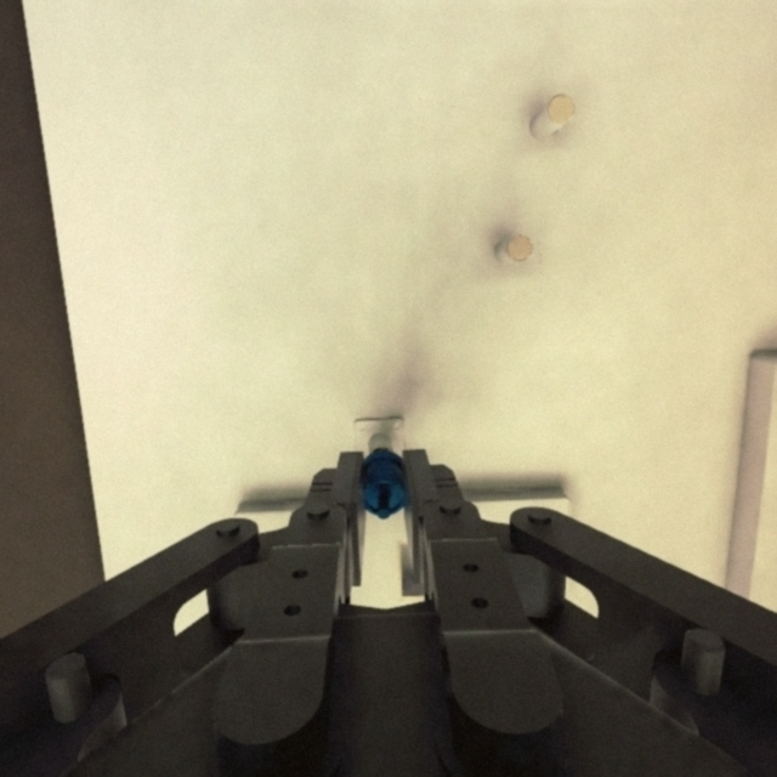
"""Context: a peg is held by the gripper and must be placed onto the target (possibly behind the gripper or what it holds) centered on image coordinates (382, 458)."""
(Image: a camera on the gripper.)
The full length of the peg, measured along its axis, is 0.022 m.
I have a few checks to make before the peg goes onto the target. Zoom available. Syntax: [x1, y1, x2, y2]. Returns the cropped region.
[310, 430, 440, 560]
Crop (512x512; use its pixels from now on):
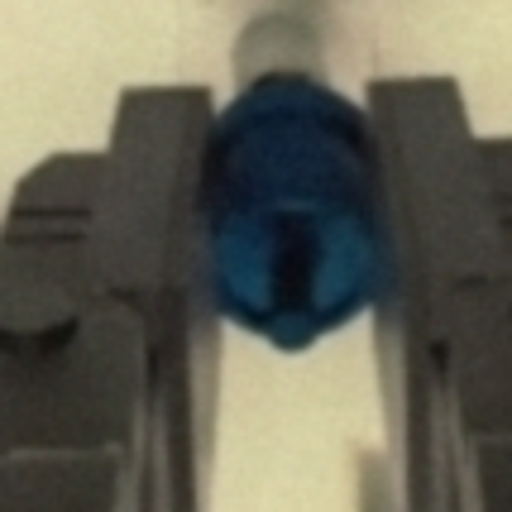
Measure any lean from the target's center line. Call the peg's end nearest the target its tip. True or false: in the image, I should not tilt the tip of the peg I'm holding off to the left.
False
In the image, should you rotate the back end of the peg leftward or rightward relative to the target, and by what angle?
Rightward, 3°
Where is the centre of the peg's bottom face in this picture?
(292, 150)
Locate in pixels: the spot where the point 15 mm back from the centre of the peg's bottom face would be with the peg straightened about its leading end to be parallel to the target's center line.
(299, 220)
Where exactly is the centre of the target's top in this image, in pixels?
(286, 114)
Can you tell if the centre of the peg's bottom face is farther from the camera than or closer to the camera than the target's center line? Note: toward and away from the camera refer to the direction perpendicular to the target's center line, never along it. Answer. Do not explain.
Farther
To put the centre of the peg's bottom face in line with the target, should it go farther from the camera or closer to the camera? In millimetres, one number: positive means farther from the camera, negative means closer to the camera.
-2.0
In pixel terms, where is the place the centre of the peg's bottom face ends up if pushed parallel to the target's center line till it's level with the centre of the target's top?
(291, 137)
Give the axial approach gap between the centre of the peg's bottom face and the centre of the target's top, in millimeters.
3.1
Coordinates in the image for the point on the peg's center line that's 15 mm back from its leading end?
(294, 271)
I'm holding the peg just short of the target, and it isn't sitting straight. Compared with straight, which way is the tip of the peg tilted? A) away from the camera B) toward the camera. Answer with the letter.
B
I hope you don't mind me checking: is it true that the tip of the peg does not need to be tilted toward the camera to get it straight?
Yes
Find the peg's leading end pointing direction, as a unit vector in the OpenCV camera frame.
[-0.02, -0.46, 0.89]
